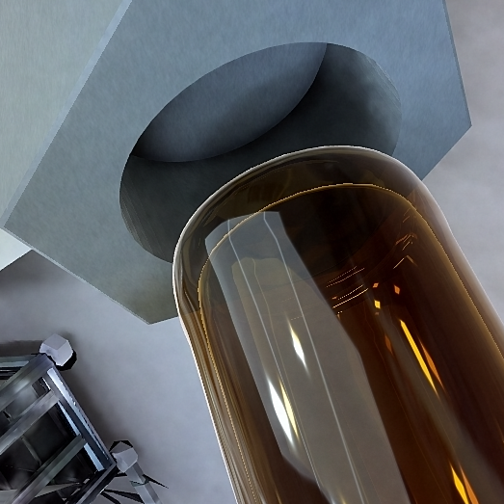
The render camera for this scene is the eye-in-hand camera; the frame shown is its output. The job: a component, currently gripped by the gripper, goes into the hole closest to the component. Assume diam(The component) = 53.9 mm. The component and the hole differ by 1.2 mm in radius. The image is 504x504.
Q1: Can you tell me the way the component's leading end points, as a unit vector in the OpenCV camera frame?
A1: [-0.36, -0.79, 0.50]
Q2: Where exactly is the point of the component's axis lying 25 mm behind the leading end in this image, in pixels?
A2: (340, 331)
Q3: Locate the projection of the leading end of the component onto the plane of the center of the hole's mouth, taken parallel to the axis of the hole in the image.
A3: (287, 210)
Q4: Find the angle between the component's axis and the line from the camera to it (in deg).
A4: 55.6 degrees
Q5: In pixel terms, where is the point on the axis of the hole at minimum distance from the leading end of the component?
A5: (280, 188)
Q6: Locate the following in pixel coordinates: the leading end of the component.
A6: (297, 228)
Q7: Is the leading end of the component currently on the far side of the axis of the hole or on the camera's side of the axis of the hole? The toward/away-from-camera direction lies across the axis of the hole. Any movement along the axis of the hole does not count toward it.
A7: Far side
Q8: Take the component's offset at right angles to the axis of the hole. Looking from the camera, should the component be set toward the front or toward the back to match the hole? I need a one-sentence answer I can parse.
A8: It should be set toward the front.
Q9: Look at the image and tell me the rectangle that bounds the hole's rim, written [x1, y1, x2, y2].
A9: [119, 43, 401, 268]
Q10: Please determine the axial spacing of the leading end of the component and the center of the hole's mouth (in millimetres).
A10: 5 mm
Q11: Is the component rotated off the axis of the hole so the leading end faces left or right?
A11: Right
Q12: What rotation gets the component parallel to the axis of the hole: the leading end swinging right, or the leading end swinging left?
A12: Left
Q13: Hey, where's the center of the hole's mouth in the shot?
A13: (270, 170)
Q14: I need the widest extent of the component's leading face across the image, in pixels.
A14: 243 px
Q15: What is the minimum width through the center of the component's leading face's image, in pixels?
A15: 139 px
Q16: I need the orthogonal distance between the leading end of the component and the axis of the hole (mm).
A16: 14 mm
